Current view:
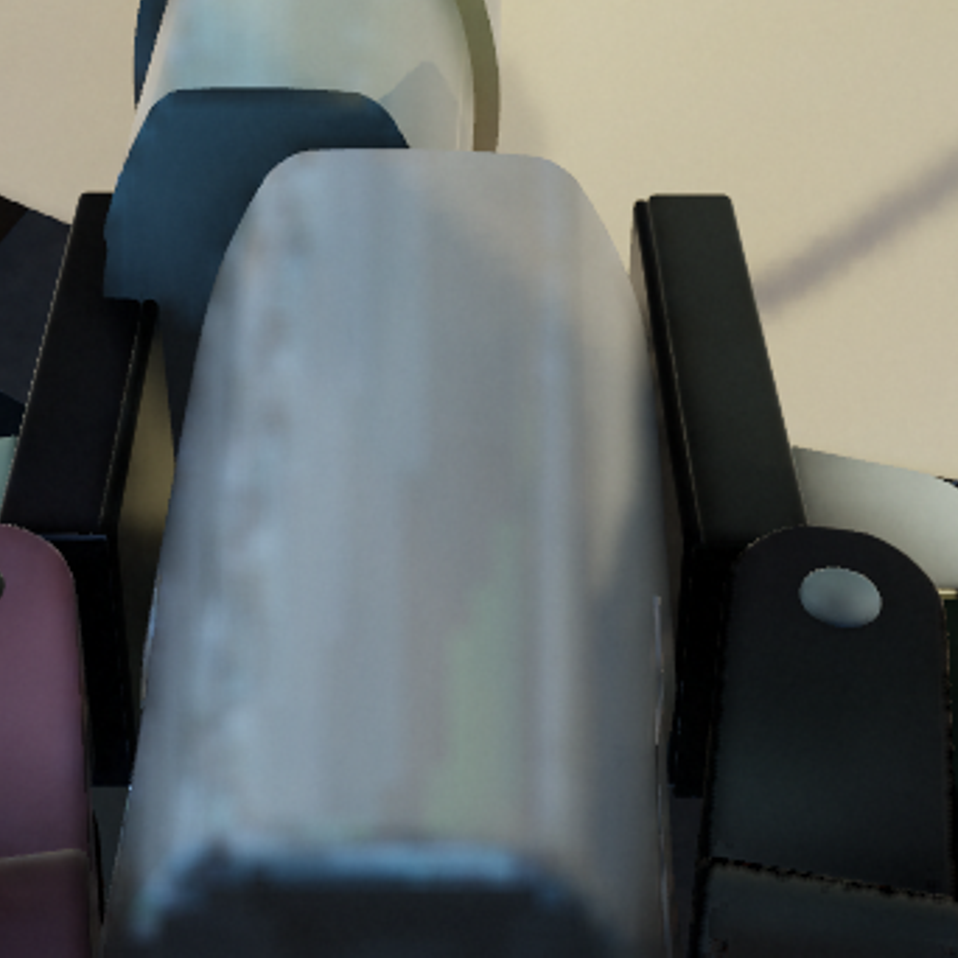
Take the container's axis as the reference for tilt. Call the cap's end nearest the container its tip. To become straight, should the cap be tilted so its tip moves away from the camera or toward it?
It should be tilted so its tip moves away from the camera.

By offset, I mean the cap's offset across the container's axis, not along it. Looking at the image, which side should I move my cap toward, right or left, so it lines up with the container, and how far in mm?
Left, 9.8 mm

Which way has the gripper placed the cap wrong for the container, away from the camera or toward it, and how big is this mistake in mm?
Toward the camera, 1.0 mm.
